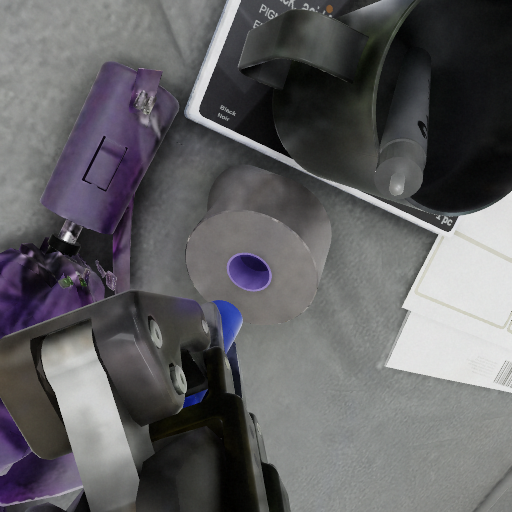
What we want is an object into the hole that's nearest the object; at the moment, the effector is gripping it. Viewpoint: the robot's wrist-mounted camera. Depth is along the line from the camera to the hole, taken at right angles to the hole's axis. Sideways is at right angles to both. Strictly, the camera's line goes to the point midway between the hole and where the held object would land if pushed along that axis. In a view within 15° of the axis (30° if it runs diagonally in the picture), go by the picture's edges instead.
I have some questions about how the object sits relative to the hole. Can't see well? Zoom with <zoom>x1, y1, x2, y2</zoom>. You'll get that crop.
<zoom>170, 200, 310, 340</zoom>
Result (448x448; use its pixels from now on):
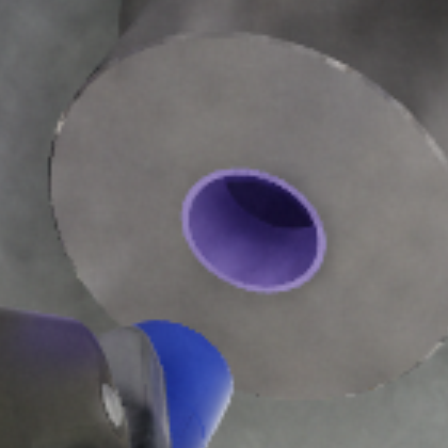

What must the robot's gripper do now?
Move the object 5.9 mm toward the camera. Then guide it straight in.
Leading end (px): (172, 370)
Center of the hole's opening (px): (252, 232)
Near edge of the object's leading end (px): (194, 328)
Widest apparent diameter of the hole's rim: 135 px
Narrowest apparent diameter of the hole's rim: 104 px
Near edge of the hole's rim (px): (277, 184)
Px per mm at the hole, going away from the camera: 5.3
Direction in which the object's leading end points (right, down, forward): [0.29, -0.51, 0.81]
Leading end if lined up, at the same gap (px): (193, 346)
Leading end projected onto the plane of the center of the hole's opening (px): (233, 256)
